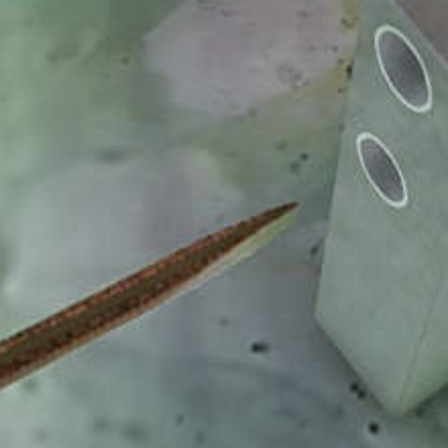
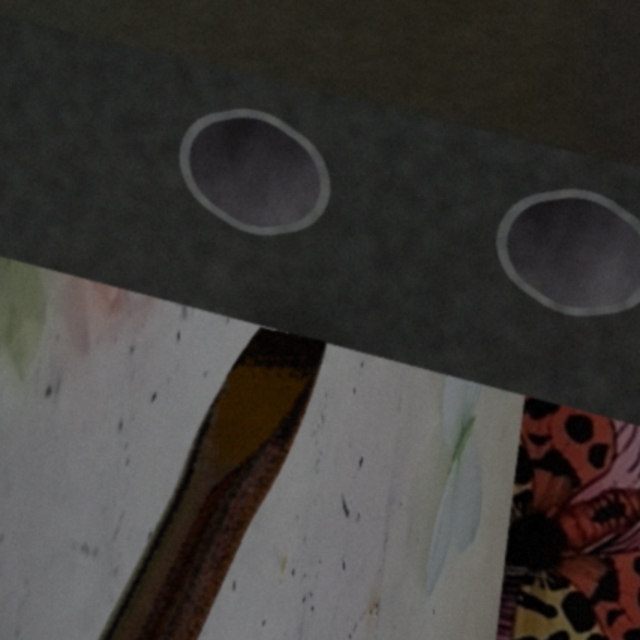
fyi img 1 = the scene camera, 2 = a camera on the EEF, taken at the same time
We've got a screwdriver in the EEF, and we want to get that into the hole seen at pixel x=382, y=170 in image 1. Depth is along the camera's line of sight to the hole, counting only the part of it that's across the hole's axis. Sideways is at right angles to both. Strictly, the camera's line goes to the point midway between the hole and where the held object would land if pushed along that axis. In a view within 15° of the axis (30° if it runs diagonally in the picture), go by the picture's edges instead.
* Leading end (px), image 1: (294, 212)
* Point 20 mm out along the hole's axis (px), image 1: (260, 245)
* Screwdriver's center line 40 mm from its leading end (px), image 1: (7, 361)
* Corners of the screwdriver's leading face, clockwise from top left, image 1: (294, 198), (299, 205), (294, 225), (290, 218)
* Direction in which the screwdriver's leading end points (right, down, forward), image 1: [0.80, -0.47, 0.38]
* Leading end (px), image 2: (292, 338)
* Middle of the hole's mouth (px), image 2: (254, 173)
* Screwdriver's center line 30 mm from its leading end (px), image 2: (159, 616)
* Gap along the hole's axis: 16.4 mm
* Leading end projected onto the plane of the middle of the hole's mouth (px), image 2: (360, 220)
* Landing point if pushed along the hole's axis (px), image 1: (397, 149)
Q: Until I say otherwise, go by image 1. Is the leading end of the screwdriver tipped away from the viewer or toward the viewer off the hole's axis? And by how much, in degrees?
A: Away, 3 degrees
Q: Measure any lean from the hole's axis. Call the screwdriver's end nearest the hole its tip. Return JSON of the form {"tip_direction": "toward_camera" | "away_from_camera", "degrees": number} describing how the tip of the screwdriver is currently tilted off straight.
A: {"tip_direction": "away_from_camera", "degrees": 3}
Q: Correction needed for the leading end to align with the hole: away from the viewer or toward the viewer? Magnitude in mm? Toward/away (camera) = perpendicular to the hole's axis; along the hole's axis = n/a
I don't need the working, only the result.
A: Away, 9.1 mm
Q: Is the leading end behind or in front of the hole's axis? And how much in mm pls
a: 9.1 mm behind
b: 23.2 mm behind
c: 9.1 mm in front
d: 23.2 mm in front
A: c
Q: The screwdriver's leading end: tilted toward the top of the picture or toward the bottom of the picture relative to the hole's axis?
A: Down
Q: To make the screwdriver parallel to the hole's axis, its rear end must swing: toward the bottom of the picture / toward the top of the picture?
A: Down
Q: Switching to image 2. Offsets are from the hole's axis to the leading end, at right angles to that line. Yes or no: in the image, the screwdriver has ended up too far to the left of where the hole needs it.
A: No
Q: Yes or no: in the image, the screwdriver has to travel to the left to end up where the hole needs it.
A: Yes
